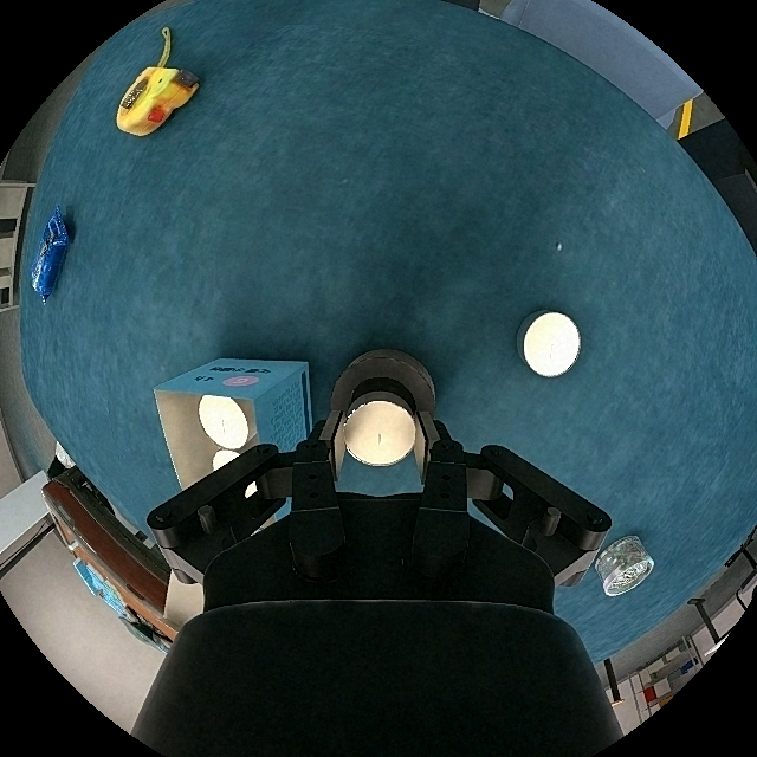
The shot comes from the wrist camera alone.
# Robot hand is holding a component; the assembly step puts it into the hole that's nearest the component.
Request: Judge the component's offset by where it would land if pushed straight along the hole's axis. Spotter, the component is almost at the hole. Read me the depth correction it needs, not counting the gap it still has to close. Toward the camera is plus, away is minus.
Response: +4 mm
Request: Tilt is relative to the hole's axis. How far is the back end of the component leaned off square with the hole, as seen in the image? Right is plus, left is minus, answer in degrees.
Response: 8°
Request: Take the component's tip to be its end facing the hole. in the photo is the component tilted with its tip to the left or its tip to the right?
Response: left
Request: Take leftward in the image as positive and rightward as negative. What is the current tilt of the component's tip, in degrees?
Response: 8°
